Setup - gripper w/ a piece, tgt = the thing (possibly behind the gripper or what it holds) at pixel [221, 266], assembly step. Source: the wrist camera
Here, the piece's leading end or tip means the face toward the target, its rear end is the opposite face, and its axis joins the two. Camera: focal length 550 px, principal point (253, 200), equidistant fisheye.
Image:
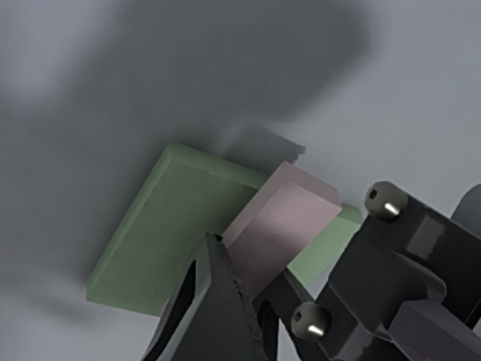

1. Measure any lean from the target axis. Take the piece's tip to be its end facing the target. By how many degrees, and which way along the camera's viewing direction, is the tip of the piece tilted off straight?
7° away from the camera

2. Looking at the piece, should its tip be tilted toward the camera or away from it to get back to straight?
toward

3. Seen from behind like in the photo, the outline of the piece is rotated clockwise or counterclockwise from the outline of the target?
clockwise

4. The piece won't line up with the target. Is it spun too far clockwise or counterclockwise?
It's spun 2° too far clockwise.

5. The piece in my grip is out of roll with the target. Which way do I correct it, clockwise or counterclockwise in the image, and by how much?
Counterclockwise, by 2°.

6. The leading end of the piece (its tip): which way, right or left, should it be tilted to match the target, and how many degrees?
Left, 7°

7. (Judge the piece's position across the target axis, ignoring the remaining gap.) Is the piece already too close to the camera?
Yes

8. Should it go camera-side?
No.

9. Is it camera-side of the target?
Yes.

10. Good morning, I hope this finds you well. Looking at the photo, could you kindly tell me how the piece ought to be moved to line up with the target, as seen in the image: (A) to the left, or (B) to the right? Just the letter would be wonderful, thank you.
A

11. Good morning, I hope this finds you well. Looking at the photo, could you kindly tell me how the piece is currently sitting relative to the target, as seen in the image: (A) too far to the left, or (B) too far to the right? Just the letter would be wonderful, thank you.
B
